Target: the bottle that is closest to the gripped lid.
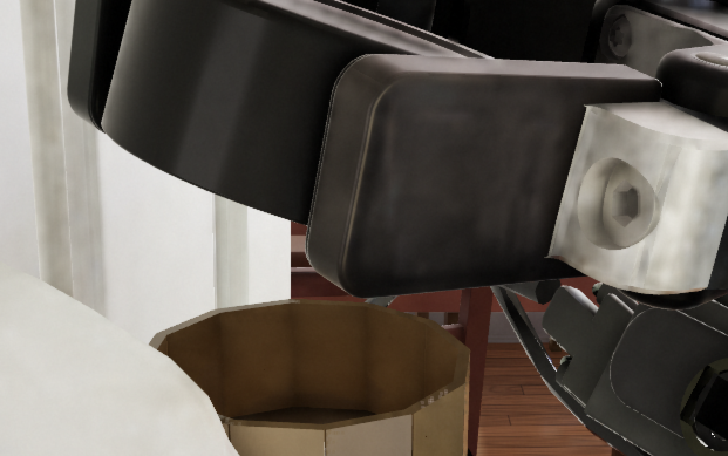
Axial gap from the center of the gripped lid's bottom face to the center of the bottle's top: 20.6 mm
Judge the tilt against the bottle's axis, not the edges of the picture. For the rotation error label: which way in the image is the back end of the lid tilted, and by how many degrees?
Right, 17°
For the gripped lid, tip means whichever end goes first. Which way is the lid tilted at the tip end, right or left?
Left
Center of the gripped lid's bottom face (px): (302, 182)
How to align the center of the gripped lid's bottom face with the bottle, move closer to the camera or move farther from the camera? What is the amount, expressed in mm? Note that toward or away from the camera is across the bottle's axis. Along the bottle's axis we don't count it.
0.4 mm closer
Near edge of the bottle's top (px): (308, 427)
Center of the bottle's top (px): (307, 356)
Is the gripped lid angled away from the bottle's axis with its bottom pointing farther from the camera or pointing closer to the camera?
Closer
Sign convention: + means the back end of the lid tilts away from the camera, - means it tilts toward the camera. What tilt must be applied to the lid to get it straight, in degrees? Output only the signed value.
-5
